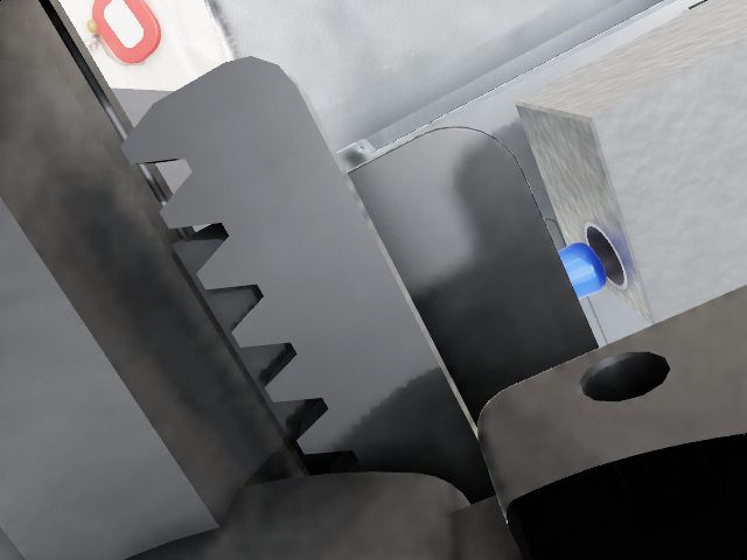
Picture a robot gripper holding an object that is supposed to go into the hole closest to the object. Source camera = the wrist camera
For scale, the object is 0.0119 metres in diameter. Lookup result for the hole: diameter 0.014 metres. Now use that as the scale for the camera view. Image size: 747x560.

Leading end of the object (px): (595, 262)
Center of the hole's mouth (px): (604, 255)
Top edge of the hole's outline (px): (588, 226)
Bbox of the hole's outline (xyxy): [586, 226, 624, 285]
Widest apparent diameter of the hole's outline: 67 px
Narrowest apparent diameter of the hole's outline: 20 px
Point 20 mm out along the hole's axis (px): (517, 297)
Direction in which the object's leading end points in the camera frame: [0.89, -0.44, -0.13]
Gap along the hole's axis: 1.5 mm
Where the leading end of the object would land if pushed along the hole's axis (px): (601, 259)
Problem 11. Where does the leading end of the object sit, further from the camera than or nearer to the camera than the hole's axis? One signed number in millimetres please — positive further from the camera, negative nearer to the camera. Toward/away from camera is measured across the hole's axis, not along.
3.2
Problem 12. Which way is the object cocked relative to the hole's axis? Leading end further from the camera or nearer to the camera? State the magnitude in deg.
Nearer, 1 degree
